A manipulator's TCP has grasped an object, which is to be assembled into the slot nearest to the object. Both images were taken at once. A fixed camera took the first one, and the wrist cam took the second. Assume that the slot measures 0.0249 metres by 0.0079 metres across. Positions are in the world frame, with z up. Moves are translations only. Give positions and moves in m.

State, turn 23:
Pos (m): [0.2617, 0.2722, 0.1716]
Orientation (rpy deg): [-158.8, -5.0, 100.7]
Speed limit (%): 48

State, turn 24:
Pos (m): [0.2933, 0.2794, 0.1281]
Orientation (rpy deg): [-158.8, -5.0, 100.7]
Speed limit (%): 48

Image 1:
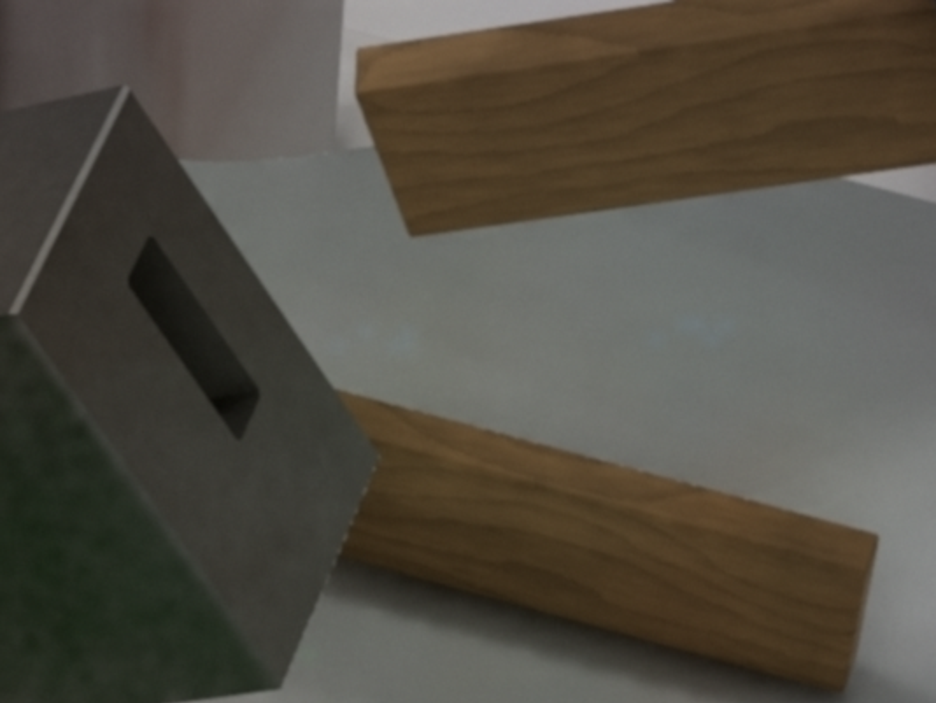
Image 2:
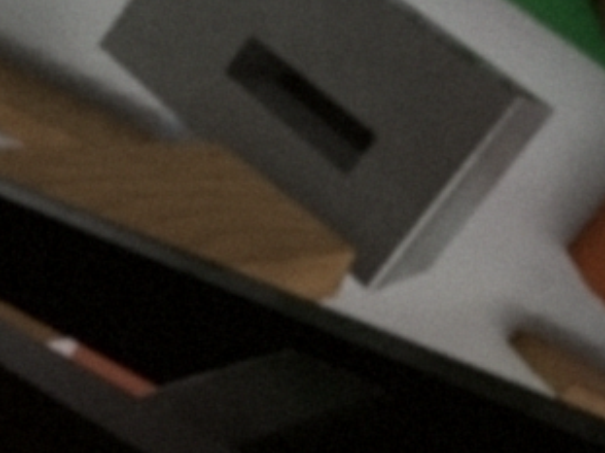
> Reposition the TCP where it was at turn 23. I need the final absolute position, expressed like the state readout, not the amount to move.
[0.2617, 0.2722, 0.1716]

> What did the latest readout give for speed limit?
48%

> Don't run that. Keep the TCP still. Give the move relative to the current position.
[0.0000, 0.0000, 0.0000]
